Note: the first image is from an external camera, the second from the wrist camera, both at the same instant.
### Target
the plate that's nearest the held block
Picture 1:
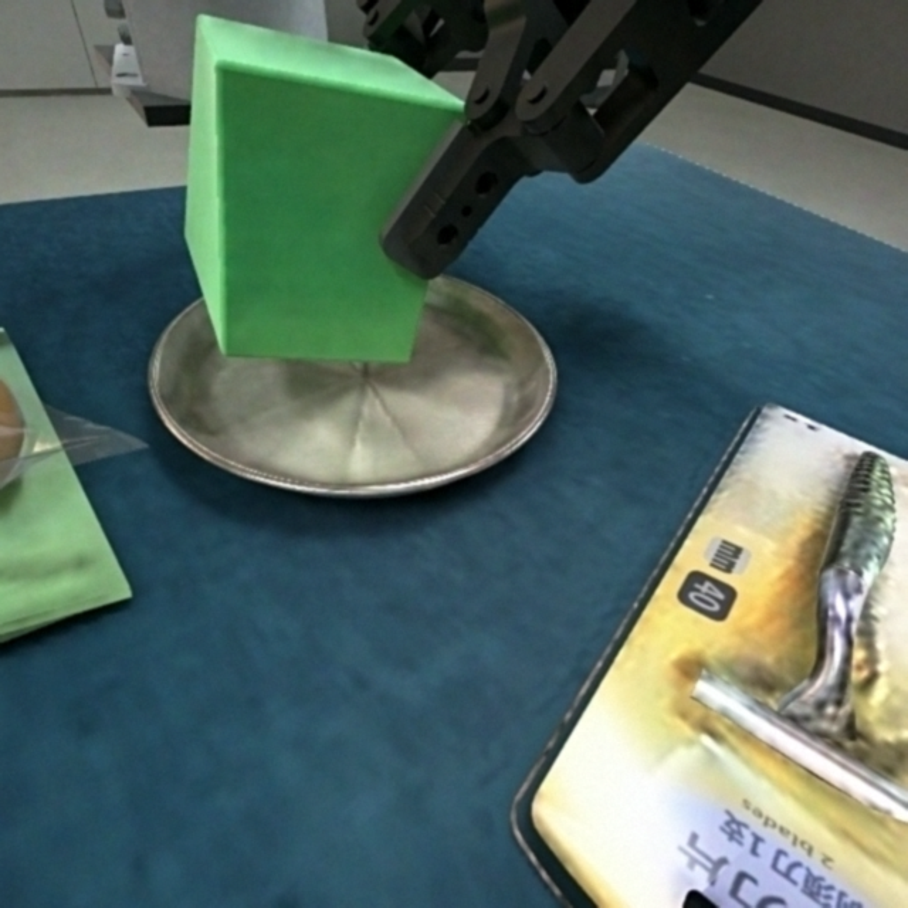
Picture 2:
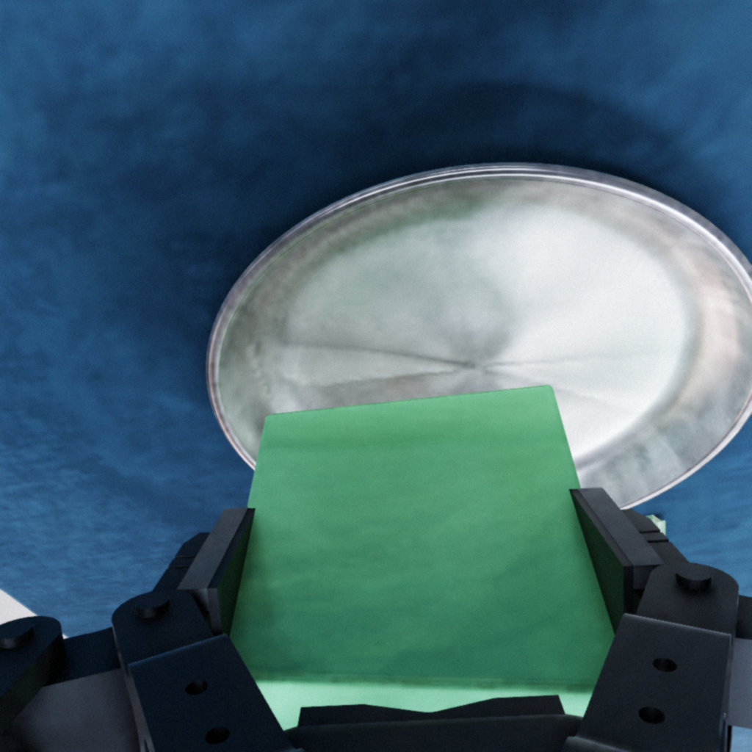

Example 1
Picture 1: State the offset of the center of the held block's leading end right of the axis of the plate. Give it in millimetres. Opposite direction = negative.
-23
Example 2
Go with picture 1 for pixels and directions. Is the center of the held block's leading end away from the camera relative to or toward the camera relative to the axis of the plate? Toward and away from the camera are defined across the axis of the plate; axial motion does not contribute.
Away
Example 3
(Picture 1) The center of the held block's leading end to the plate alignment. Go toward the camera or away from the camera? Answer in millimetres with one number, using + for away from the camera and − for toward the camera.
-12
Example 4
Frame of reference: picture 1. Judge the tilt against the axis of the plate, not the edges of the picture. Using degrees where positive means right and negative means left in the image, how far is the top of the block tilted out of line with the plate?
15°
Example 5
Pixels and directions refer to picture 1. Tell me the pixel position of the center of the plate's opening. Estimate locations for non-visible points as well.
[363, 348]
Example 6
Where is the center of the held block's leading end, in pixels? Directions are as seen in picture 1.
[294, 299]
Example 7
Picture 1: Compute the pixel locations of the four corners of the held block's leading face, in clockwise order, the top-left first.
[184, 235], [345, 258], [409, 365], [220, 359]
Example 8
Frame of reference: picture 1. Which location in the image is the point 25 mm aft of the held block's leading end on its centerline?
[308, 231]
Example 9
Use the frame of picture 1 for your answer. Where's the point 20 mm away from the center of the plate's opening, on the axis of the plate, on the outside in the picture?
[362, 297]
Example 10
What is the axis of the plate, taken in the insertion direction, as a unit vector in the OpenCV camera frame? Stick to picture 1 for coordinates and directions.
[-0.11, 0.71, 0.70]
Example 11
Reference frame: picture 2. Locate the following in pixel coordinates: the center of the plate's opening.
[478, 405]
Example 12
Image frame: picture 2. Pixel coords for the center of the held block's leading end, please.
[414, 489]
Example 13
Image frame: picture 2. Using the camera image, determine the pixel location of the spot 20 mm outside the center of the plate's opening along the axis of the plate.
[485, 469]
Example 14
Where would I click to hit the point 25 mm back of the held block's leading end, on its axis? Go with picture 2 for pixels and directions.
[422, 560]
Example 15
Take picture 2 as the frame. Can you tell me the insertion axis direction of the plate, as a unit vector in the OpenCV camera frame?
[0.01, -0.74, 0.67]
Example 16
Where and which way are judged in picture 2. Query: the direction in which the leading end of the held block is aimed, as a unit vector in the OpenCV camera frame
[-0.04, -0.55, 0.84]
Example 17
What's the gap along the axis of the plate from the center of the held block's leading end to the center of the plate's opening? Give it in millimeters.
12 mm
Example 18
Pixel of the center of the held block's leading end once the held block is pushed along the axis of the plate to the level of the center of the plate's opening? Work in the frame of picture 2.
[413, 451]
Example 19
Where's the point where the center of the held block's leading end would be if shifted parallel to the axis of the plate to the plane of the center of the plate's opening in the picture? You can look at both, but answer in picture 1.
[298, 330]
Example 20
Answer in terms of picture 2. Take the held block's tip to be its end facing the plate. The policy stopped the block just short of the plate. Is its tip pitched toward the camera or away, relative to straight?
Its tip is pitched away from the camera.
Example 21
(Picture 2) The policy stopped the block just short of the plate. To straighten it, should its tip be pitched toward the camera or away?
Its tip should be pitched toward the camera.
